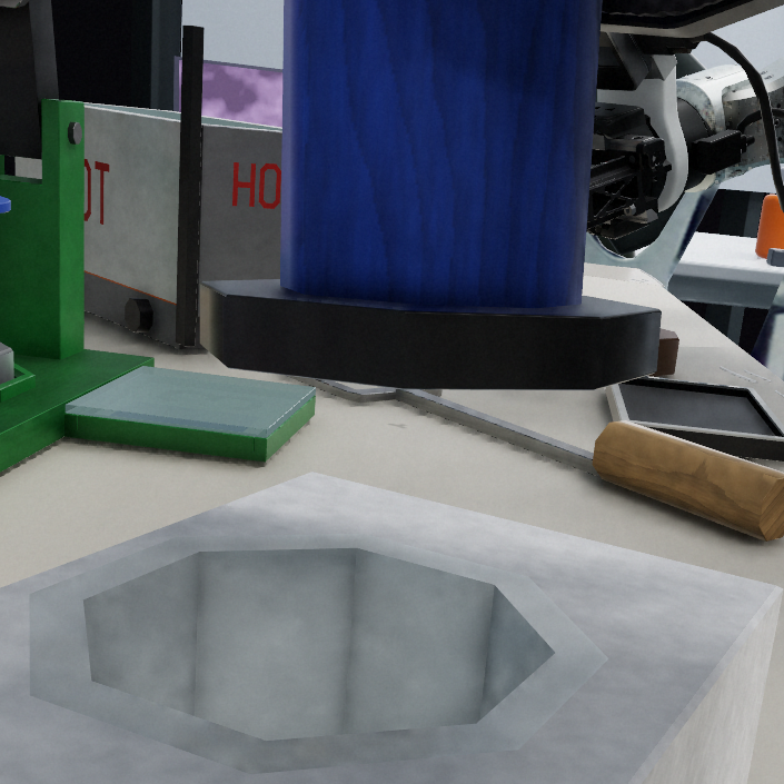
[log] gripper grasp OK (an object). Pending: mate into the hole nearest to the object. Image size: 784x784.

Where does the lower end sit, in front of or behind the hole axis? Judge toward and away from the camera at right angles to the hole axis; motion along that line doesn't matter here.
Behind
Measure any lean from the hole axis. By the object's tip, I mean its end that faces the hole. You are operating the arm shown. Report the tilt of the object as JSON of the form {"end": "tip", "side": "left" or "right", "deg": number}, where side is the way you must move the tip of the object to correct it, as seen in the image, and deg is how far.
{"end": "tip", "side": "left", "deg": 3}
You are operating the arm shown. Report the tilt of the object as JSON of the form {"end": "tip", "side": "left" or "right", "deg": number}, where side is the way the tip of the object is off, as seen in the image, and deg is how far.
{"end": "tip", "side": "right", "deg": 3}
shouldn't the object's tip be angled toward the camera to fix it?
no
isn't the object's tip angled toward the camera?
yes
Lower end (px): (428, 360)
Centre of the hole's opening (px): (319, 626)
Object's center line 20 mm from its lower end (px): (435, 169)
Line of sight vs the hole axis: 66 deg
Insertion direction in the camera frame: [-0.11, 0.95, 0.30]
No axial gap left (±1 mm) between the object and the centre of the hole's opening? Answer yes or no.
No
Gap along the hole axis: 29.9 mm
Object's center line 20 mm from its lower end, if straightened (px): (444, 170)
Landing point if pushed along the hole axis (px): (405, 613)
